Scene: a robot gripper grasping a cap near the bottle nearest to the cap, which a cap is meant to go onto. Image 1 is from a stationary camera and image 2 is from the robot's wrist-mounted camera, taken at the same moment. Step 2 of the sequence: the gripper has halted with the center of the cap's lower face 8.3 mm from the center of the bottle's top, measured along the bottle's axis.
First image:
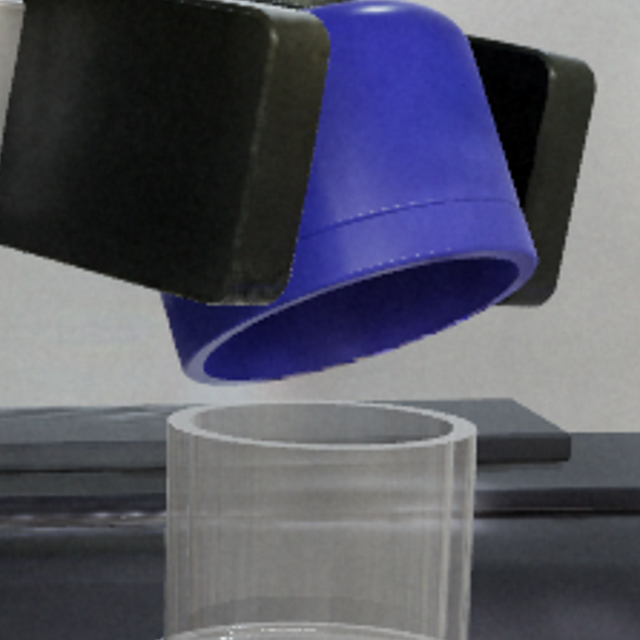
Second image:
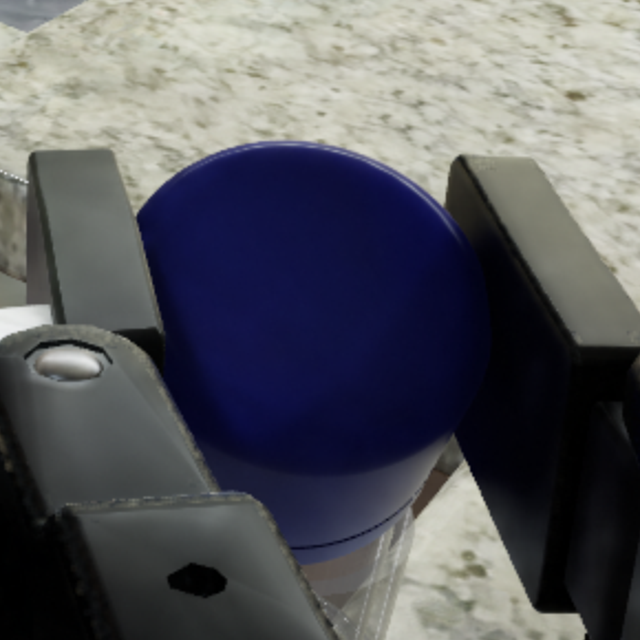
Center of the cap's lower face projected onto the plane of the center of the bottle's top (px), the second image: (248, 481)
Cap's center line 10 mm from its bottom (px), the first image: (324, 207)
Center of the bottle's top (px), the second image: (271, 499)
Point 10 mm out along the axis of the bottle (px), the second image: (291, 408)
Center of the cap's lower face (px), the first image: (360, 321)
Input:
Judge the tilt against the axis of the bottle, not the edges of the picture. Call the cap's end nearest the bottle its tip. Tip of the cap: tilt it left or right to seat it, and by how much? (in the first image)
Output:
Left by 19°
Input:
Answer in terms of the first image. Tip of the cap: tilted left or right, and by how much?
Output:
Right by 19°
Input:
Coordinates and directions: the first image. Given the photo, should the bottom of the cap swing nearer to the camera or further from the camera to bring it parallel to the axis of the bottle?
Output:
Further
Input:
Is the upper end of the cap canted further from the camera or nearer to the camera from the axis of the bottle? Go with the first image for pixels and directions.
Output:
Further
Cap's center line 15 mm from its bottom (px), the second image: (293, 324)
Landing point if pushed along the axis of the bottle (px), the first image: (356, 424)
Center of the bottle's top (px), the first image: (321, 422)
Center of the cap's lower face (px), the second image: (264, 407)
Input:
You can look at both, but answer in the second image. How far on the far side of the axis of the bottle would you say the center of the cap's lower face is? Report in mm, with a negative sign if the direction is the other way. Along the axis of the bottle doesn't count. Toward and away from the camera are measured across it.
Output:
1.7
